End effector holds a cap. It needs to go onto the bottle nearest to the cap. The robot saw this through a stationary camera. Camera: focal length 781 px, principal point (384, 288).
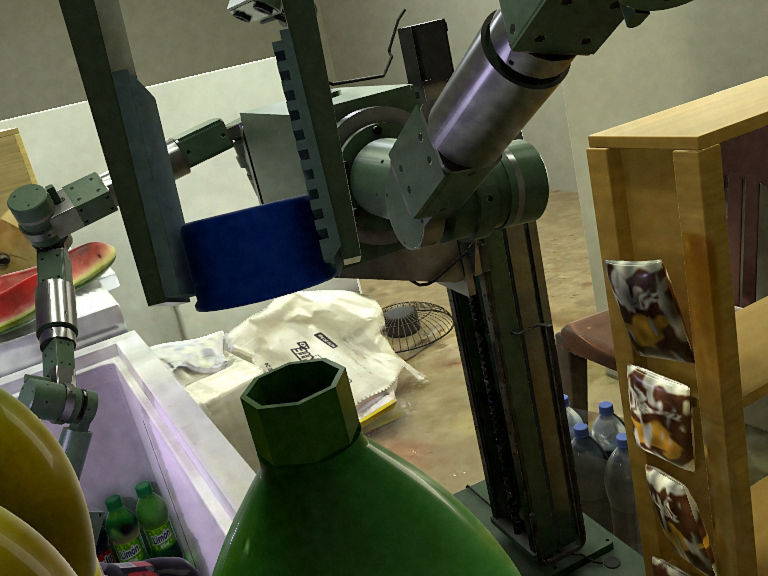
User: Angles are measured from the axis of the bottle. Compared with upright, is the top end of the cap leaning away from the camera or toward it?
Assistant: away
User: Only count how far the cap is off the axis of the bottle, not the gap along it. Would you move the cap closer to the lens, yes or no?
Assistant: No
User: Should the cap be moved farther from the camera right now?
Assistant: Yes
